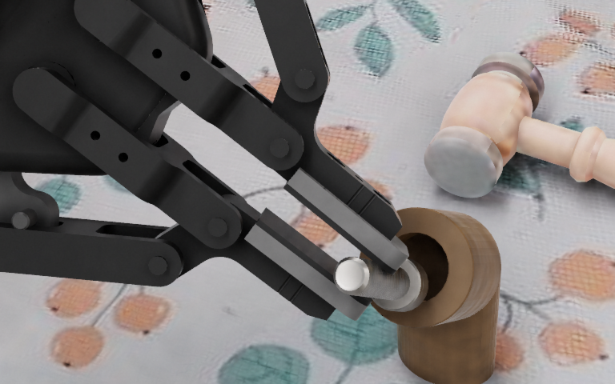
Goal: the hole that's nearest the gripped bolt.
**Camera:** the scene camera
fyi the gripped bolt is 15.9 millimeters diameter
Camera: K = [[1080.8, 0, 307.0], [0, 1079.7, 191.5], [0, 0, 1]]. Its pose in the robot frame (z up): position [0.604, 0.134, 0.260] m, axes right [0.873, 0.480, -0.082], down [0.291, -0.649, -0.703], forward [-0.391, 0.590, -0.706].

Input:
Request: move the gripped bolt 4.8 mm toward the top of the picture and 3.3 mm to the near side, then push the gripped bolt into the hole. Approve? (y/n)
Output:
No. Swing the gripped bolt's tail end 4° toward the bottom of the picture and 3° to the far side, pivoting on its leading end. Then make that move, and push it straight in.
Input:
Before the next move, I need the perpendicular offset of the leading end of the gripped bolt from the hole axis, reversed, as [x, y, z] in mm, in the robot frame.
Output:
[1.2, 4.1, 4.0]
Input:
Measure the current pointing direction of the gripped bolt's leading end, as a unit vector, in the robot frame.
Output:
[-0.02, 0.63, -0.77]
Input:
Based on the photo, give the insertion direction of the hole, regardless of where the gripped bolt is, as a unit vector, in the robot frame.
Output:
[0.00, 0.70, -0.71]
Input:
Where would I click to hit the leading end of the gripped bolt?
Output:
(402, 284)
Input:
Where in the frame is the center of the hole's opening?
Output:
(414, 267)
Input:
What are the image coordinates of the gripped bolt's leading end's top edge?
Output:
(401, 257)
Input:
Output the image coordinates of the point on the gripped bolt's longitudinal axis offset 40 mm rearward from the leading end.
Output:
(361, 277)
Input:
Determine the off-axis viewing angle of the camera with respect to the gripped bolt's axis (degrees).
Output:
16°
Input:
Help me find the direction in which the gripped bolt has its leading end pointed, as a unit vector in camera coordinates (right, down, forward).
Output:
[0.35, 0.13, 0.93]
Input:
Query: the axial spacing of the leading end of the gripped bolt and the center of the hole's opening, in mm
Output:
2.1 mm
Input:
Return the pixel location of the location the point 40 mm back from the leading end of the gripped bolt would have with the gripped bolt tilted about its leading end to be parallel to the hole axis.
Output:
(354, 289)
